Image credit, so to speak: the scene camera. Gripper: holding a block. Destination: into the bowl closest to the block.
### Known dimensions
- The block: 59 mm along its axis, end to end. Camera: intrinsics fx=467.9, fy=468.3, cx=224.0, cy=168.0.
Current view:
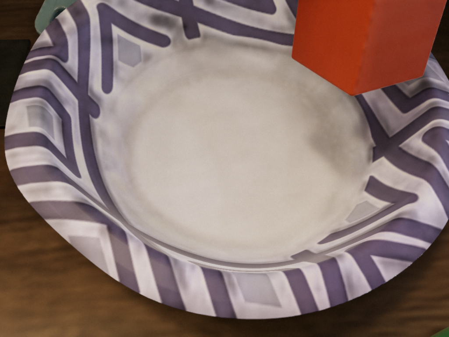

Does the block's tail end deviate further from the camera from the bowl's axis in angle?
yes
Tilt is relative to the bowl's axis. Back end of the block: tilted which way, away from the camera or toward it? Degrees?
Away from the camera, 18.8°
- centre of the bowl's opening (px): [243, 87]
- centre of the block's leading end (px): [354, 68]
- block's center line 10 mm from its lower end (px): [361, 37]
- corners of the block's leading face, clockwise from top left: [289, 58], [358, 43], [424, 77], [351, 98]
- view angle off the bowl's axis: 43.0°
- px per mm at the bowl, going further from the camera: 2.2
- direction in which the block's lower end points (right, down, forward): [-0.03, 0.80, 0.60]
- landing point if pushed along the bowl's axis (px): [343, 95]
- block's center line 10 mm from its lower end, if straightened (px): [364, 43]
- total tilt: 20.0°
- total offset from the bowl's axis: 34 mm
